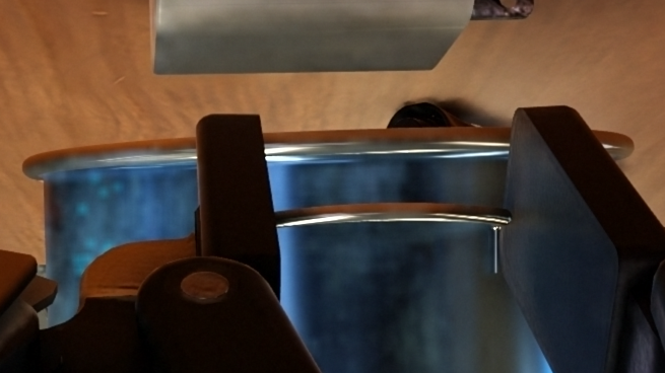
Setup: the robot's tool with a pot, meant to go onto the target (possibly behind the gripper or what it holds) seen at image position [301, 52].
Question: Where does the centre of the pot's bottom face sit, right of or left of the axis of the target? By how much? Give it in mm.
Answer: Right, 1.7 mm
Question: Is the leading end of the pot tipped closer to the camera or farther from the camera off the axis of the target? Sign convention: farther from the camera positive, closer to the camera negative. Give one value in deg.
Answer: -9
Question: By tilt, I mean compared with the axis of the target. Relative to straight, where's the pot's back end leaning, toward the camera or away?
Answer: It's leaning away from the camera.
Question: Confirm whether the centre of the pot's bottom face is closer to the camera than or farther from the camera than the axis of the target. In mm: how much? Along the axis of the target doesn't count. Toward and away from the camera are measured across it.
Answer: Farther, 12.4 mm
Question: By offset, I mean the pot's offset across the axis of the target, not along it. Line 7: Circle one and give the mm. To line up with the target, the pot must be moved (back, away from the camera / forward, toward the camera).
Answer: Forward, toward the camera, 12.4 mm
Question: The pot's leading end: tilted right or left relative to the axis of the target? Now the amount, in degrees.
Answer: Right, 1°
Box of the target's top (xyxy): [149, 20, 476, 80]
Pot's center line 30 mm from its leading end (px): [323, 334]
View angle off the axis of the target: 74°
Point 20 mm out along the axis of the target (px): [307, 176]
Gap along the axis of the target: 13.2 mm
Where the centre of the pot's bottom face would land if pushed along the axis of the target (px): [313, 73]
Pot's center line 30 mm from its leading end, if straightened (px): [325, 333]
